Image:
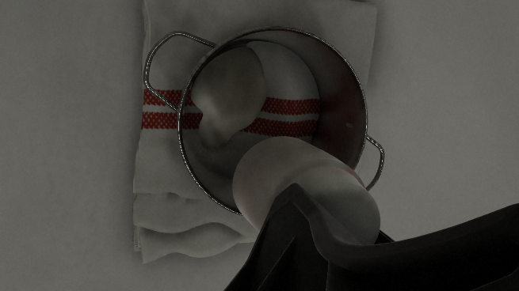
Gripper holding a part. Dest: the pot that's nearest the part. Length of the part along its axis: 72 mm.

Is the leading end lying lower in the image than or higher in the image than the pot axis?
Lower
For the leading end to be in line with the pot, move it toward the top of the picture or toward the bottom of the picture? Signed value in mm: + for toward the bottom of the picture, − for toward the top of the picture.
-25.6
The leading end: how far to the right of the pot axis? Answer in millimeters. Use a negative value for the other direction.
-1.8
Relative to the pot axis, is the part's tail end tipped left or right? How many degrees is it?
Left, 1 degree
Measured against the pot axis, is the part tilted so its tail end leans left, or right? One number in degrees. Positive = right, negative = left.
-1
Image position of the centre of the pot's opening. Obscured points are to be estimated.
[278, 125]
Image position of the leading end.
[280, 183]
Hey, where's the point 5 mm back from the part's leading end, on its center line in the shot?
[283, 186]
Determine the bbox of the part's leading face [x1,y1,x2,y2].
[232, 135, 326, 229]
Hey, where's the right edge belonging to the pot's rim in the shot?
[364, 122]
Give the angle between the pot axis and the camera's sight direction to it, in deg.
16 degrees
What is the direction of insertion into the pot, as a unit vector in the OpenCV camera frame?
[-0.30, -0.12, 0.95]
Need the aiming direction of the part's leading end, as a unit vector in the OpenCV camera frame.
[-0.28, -0.15, 0.95]
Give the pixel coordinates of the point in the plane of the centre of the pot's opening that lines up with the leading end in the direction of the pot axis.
[274, 177]
